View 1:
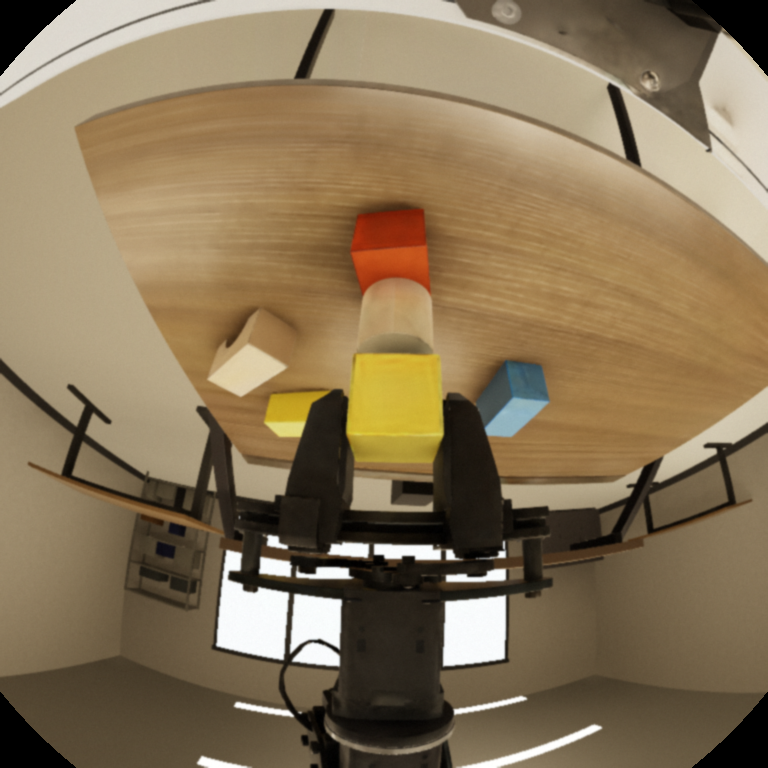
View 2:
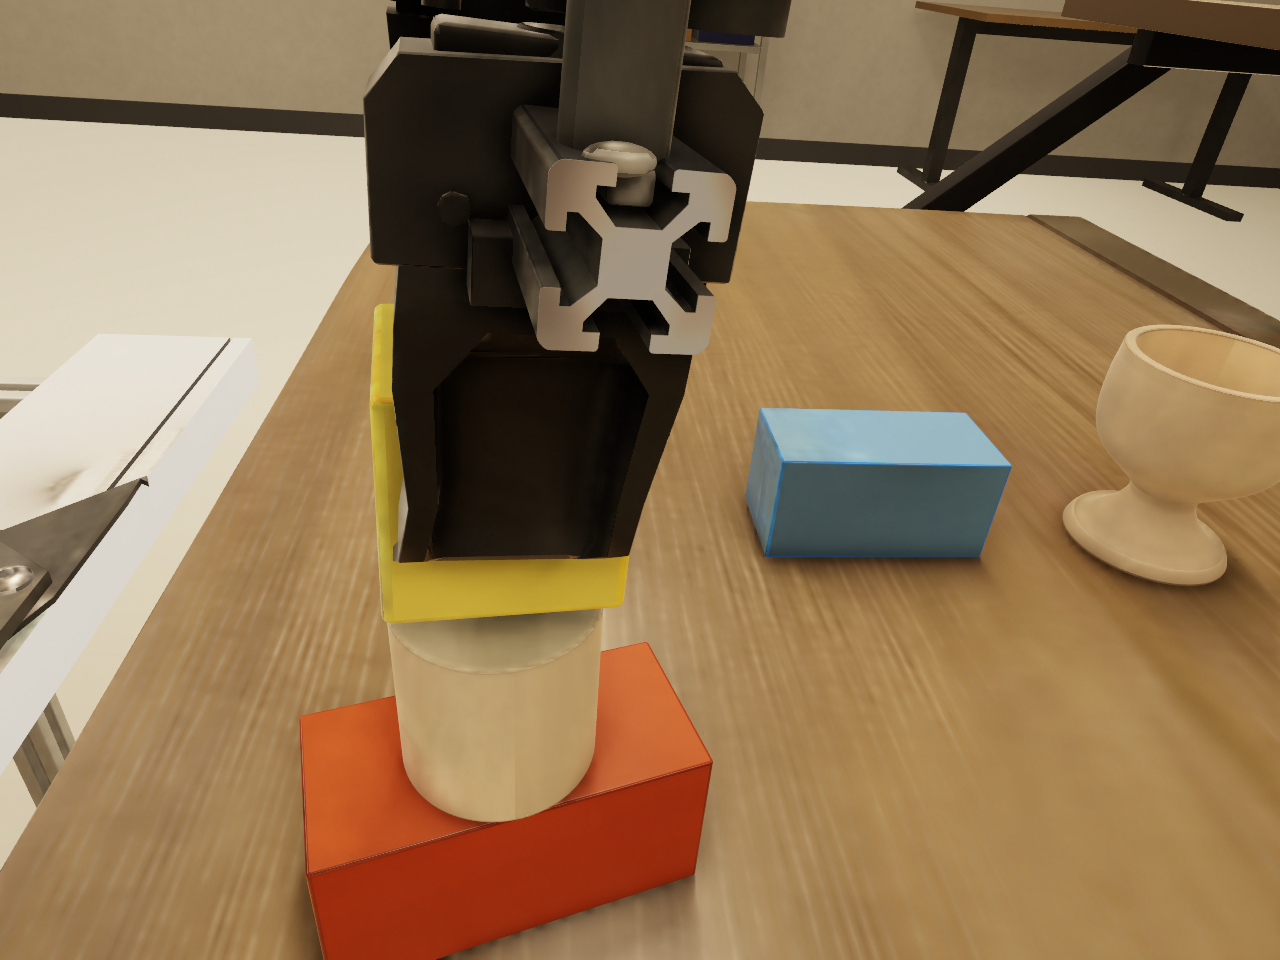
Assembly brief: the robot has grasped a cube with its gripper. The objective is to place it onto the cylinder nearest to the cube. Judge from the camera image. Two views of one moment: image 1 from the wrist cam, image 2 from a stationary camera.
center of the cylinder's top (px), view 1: [395, 358]
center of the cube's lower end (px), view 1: [396, 375]
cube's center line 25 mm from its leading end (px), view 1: [395, 439]
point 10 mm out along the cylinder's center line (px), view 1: [394, 380]
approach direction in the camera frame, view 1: [0.05, -0.85, 0.53]
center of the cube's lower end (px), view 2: [496, 547]
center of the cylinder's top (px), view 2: [496, 594]
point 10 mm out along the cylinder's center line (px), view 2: [495, 535]
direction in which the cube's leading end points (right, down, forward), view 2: [-0.11, 0.86, 0.51]
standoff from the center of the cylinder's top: 8 mm
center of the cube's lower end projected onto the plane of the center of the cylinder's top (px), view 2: [497, 590]
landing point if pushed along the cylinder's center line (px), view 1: [396, 358]
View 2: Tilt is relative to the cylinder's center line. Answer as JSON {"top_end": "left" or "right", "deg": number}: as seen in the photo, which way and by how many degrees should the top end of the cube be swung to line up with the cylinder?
{"top_end": "left", "deg": 2.2}
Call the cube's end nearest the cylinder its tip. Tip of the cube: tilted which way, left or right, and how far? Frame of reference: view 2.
2.2° to the left
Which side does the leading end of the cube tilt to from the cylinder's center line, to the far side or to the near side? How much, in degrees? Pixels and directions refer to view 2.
near side, 1.2 deg
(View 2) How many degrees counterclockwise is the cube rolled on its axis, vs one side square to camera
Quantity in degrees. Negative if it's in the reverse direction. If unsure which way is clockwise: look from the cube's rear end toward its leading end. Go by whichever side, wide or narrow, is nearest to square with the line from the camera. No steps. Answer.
6.3
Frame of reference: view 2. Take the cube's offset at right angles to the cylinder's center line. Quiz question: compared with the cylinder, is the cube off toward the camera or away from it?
Away from it
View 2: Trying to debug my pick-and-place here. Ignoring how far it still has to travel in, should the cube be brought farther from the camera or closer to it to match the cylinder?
Closer
